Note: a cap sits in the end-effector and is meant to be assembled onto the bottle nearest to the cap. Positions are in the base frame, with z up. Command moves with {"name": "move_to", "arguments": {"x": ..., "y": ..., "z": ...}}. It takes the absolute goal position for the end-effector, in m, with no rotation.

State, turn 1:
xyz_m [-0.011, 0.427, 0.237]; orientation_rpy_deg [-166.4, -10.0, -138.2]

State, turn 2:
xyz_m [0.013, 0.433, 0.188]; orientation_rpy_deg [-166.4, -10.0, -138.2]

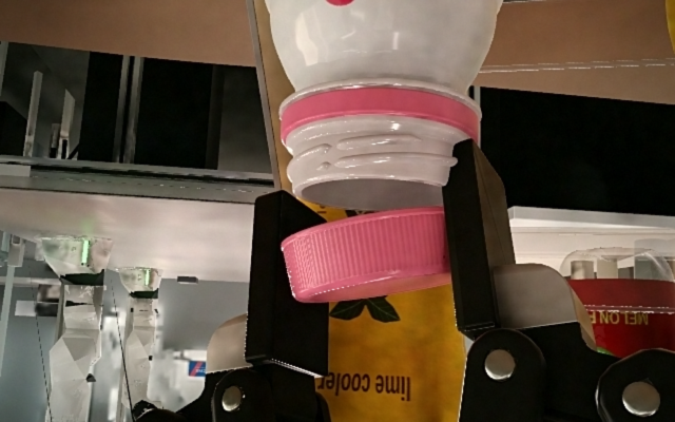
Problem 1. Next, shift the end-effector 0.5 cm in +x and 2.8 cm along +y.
{"name": "move_to", "arguments": {"x": 0.018, "y": 0.461, "z": 0.188}}
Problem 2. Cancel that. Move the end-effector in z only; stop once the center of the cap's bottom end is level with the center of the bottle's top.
{"name": "move_to", "arguments": {"x": 0.013, "y": 0.433, "z": 0.181}}
